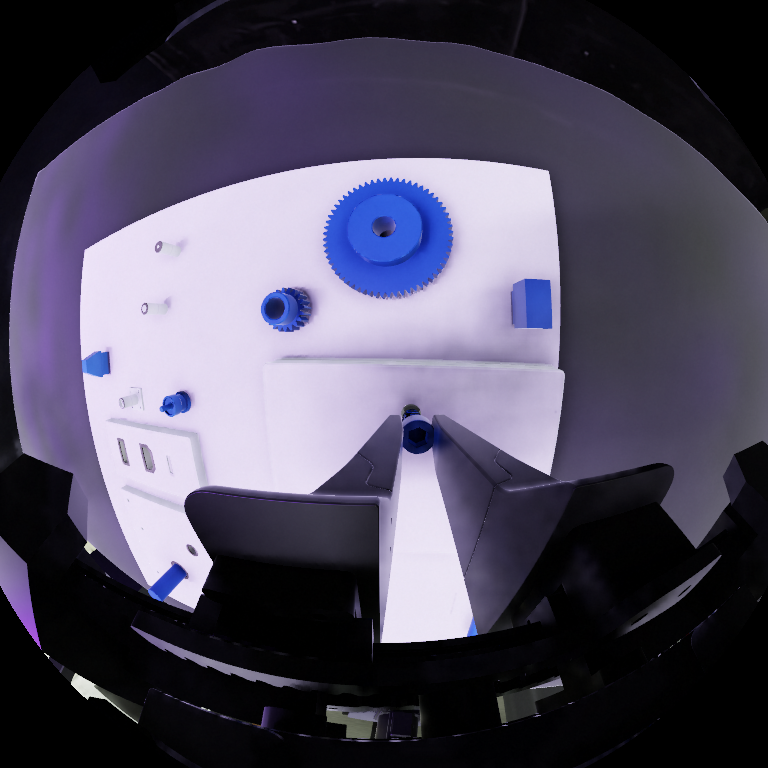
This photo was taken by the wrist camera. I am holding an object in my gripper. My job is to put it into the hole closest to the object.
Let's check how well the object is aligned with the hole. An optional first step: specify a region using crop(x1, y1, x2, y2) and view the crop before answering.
crop(370, 370, 470, 470)
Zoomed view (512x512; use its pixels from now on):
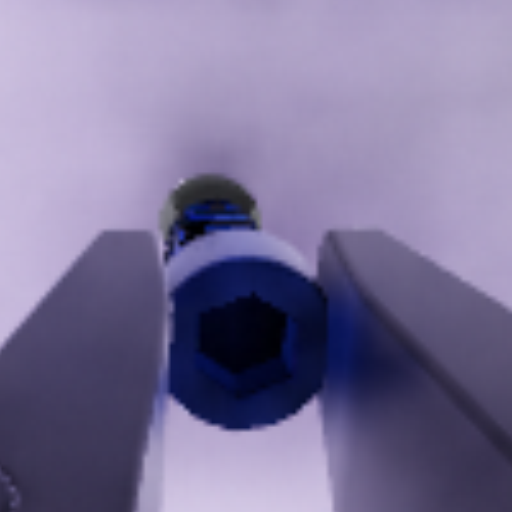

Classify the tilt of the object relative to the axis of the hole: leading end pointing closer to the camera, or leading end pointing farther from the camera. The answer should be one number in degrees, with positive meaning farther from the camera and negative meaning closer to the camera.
2
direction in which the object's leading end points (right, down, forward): [0.02, -0.14, 0.99]
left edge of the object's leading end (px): x=165, y=240
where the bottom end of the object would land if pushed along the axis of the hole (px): x=214, y=226

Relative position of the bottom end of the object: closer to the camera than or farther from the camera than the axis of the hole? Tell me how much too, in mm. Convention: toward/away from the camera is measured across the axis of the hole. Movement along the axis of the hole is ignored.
farther, 0.1 mm
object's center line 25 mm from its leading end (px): x=236, y=332
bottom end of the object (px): x=212, y=243
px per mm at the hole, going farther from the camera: 10.7
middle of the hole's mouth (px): x=210, y=224

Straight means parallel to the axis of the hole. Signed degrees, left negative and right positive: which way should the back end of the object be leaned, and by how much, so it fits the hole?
-5°

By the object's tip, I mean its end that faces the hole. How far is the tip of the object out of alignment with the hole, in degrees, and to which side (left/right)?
5 degrees, left
